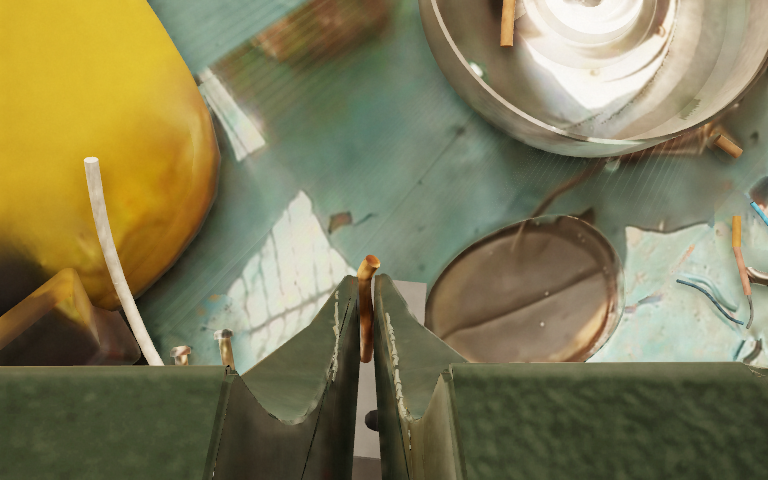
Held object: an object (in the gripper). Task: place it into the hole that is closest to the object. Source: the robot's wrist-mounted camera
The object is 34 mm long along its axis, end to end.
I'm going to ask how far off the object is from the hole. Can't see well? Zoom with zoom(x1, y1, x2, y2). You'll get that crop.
zoom(250, 250, 480, 480)
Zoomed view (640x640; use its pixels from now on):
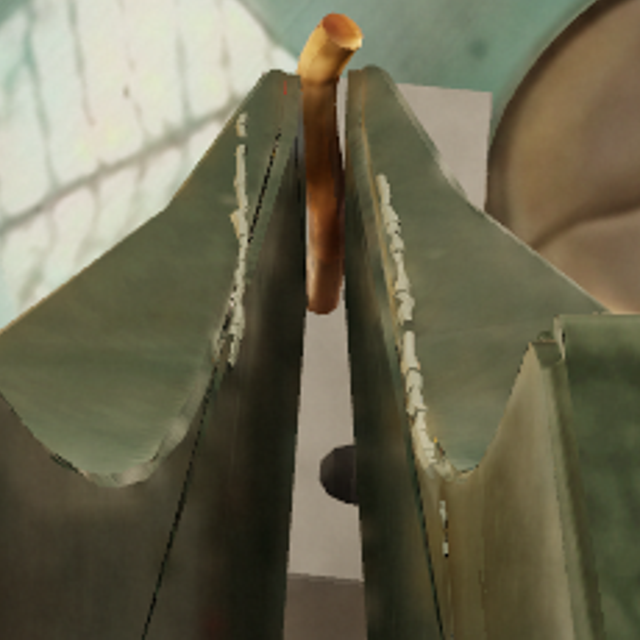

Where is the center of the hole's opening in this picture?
[357, 474]

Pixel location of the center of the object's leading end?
[320, 301]

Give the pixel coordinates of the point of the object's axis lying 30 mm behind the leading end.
[321, 57]

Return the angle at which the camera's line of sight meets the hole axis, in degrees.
34 degrees

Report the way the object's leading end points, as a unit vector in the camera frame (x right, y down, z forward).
[-0.02, 0.76, 0.64]

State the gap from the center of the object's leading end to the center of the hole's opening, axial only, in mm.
23.1 mm

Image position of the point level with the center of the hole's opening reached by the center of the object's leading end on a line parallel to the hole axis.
[316, 449]

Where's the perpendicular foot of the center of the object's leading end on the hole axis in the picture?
[366, 326]

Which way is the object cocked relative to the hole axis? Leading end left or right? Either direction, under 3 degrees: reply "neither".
neither

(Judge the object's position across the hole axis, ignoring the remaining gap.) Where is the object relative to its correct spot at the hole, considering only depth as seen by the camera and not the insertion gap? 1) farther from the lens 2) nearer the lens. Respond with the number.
1

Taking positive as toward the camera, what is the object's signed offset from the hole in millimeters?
-2.6 mm
